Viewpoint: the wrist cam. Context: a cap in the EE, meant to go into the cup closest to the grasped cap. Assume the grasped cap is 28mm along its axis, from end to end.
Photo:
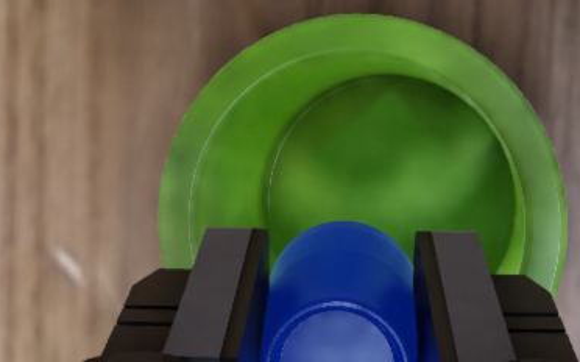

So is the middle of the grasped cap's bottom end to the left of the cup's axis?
Yes
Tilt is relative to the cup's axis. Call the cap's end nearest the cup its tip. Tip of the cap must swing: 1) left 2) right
2
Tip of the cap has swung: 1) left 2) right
1
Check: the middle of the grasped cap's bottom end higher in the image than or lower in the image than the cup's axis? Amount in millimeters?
Lower, 9 mm
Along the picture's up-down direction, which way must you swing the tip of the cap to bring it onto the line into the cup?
Downward
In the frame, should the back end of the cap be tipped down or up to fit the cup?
up
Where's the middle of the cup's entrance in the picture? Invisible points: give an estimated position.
(356, 220)
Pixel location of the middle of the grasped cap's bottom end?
(343, 294)
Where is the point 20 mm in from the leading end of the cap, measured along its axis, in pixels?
(338, 348)
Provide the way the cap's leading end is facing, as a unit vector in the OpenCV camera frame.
[0.05, -0.07, 1.00]
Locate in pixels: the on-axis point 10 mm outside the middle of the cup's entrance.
(344, 228)
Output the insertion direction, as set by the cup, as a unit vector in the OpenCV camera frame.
[0.18, 0.07, 0.98]
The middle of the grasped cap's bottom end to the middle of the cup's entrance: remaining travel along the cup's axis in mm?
Can't tell exactly when looking along the axis: probably 0 to 14 mm. A look from the side would settle it.
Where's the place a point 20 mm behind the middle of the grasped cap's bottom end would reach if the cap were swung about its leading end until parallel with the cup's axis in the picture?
(315, 320)
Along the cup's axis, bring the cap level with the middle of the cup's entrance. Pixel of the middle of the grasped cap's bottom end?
(346, 291)
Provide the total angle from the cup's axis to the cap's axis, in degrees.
11 degrees
